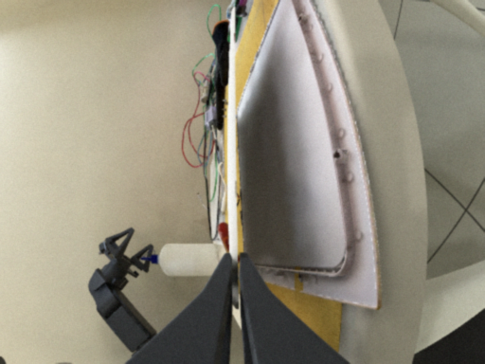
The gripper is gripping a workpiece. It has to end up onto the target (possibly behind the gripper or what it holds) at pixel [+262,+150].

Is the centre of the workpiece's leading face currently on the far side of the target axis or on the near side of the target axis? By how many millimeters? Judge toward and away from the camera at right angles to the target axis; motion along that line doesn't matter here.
Can't tell exactly from this view: somewhere between 3 mm to the far side and 15 mm to the far side. A closer look or another angle would help.
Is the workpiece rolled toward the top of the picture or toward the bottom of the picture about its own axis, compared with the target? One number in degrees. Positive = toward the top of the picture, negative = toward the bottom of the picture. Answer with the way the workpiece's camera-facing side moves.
1.2
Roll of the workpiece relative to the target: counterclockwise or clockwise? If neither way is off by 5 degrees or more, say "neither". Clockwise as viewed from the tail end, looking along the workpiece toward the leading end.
neither
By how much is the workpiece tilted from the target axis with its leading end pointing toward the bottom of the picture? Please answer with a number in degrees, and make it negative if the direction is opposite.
-1.8
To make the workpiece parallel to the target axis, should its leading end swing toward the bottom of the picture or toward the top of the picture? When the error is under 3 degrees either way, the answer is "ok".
ok
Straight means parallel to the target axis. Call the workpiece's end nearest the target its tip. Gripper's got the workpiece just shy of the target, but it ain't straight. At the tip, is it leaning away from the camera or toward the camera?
Toward
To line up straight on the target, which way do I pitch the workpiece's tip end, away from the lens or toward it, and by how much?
Away from the lens, 10.3°
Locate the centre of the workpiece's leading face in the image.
[235, 170]
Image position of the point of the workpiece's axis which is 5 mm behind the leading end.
[229, 170]
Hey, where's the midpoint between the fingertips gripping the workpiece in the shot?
[236, 263]
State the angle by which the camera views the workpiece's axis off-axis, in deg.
89.6 degrees
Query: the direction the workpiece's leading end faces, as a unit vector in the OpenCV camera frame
[1.00, -0.01, 0.03]
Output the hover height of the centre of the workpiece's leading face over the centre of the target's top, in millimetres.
21 mm
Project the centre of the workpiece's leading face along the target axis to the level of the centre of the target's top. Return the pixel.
[259, 171]
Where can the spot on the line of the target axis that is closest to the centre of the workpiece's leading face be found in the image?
[237, 149]
